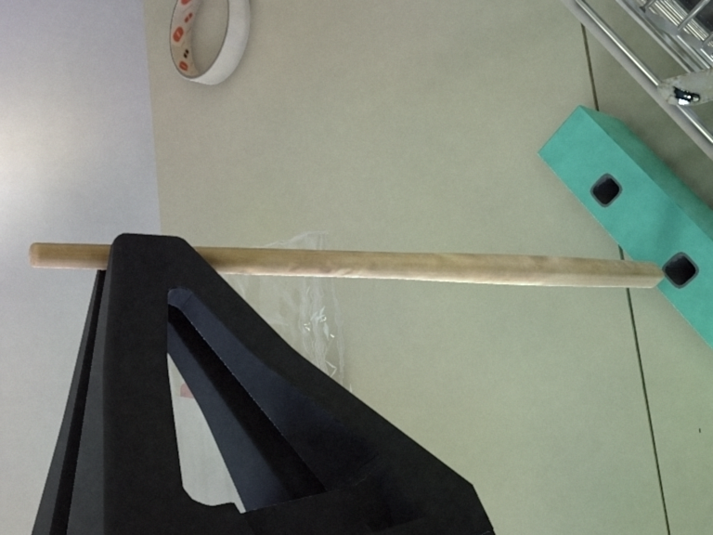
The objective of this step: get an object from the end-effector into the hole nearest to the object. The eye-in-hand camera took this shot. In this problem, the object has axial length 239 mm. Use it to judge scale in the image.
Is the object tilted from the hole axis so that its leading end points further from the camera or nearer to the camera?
nearer

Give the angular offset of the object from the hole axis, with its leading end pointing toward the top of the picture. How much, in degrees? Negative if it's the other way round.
0.3

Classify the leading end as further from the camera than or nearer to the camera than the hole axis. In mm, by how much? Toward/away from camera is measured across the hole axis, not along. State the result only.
further, 8 mm

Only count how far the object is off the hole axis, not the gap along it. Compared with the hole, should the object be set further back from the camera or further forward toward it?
Further forward

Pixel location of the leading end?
[652, 274]

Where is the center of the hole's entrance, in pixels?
[680, 270]

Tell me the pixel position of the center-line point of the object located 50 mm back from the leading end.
[587, 272]

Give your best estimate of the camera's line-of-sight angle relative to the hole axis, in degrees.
21.1°

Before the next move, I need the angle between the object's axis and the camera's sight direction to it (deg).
25.2°

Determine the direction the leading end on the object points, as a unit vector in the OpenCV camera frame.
[0.73, 0.02, 0.68]

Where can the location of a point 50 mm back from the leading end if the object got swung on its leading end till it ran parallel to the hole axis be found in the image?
[592, 272]

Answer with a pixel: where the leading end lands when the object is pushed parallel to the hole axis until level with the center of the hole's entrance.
[658, 275]
